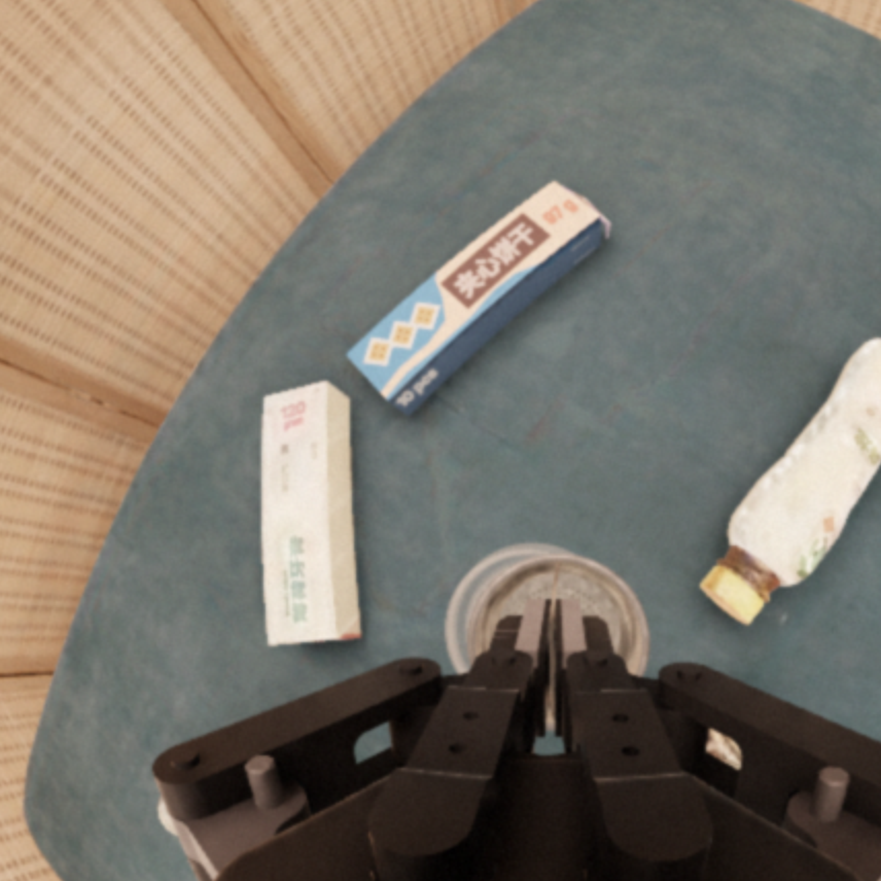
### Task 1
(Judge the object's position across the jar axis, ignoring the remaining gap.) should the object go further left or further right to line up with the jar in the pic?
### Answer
further left
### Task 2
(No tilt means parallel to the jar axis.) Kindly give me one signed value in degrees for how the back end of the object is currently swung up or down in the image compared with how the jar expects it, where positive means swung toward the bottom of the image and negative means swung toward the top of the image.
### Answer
+9°
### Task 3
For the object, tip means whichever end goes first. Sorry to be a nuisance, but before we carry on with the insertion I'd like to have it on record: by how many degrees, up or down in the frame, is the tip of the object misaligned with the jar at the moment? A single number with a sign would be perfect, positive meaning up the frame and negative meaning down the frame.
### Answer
+9°
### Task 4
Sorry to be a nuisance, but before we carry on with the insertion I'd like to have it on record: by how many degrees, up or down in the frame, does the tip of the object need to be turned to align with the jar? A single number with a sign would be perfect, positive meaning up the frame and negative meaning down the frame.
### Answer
-9°
